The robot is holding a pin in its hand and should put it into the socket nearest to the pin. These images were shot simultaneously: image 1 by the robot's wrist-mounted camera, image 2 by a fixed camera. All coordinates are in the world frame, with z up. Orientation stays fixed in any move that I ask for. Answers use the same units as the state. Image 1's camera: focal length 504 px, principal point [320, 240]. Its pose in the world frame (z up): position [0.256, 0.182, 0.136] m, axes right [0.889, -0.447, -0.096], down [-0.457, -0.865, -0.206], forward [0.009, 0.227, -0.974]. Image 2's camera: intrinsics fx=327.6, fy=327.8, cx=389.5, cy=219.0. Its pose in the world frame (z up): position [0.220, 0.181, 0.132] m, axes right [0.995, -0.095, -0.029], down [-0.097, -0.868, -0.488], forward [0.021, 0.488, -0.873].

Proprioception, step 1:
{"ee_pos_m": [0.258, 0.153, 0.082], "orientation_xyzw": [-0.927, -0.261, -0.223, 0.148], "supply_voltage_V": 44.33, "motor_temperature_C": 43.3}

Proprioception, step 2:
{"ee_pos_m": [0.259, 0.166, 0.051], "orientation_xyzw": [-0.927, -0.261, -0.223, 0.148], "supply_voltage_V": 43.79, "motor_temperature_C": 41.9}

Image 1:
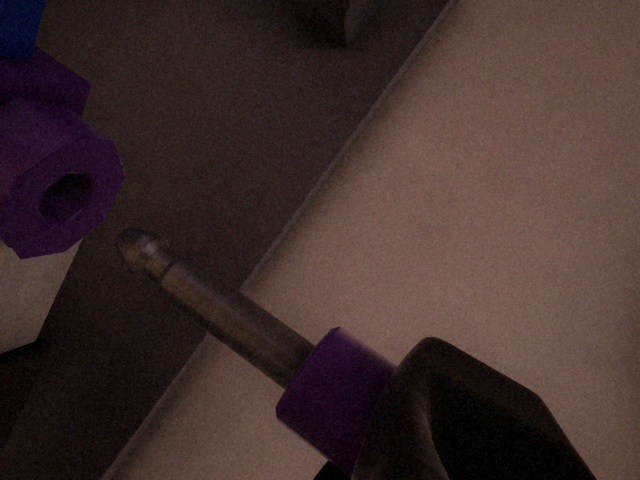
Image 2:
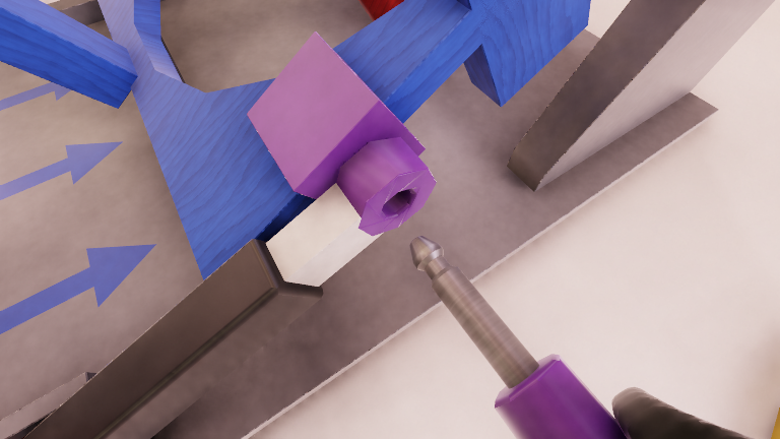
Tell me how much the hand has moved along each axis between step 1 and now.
[0.001, 0.013, -0.031]
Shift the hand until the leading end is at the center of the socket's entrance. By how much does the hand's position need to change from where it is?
[-0.004, 0.007, 0.006]
